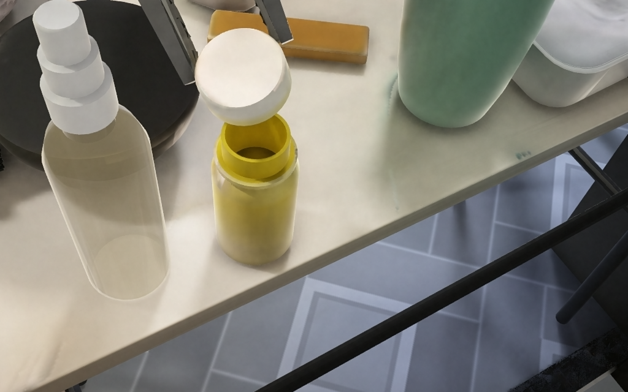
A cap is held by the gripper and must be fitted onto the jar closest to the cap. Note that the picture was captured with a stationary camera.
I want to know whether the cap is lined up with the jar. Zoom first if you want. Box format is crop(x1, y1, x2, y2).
crop(150, 0, 350, 200)
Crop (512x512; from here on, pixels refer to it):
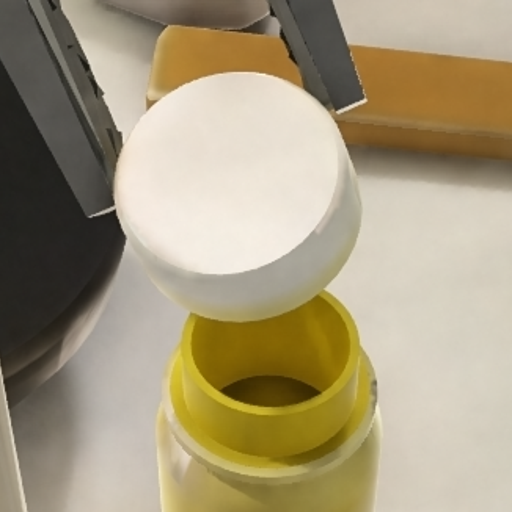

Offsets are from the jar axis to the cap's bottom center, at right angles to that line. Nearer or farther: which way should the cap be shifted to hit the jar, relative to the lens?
Nearer

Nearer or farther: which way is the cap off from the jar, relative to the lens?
Farther

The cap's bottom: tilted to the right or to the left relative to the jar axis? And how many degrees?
Right, 11.5 deg

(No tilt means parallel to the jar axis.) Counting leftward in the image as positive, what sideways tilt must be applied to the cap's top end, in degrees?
-11.5°

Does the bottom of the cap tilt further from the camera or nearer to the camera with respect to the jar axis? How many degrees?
Further, 15.7 deg

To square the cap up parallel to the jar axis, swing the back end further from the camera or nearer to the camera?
Further
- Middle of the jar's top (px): (270, 343)
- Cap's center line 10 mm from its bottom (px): (233, 185)
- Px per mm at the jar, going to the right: 6.9
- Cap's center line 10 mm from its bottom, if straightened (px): (249, 168)
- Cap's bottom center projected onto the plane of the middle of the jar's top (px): (249, 322)
